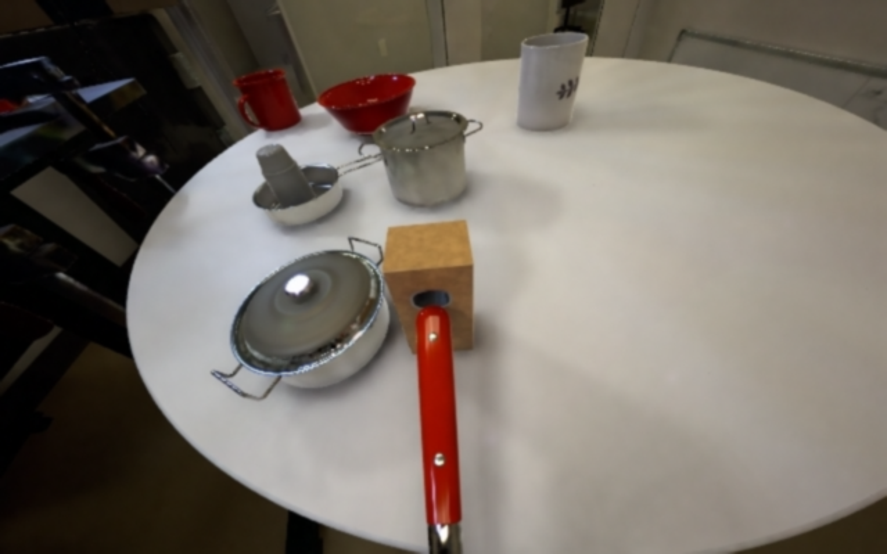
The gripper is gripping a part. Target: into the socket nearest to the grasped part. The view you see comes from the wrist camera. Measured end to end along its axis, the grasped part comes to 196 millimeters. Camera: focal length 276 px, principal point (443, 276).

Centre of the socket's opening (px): (431, 299)
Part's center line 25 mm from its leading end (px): (435, 353)
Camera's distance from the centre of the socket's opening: 14.5 cm
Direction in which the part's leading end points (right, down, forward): [-0.07, -0.88, 0.46]
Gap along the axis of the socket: 1.4 mm
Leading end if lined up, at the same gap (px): (431, 301)
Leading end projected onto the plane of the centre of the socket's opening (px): (432, 304)
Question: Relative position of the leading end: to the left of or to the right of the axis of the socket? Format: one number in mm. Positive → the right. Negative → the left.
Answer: 0.5
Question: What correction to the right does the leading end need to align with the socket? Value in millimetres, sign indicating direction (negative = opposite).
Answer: -0.5
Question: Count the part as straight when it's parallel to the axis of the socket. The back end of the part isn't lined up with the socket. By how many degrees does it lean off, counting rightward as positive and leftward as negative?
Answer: +2°
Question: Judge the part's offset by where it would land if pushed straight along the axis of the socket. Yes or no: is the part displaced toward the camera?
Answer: No
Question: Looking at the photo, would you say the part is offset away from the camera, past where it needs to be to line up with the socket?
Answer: Yes
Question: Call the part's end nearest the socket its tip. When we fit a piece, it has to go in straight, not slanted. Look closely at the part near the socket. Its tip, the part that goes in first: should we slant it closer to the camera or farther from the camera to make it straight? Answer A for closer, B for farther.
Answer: B
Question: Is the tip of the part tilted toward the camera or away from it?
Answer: toward
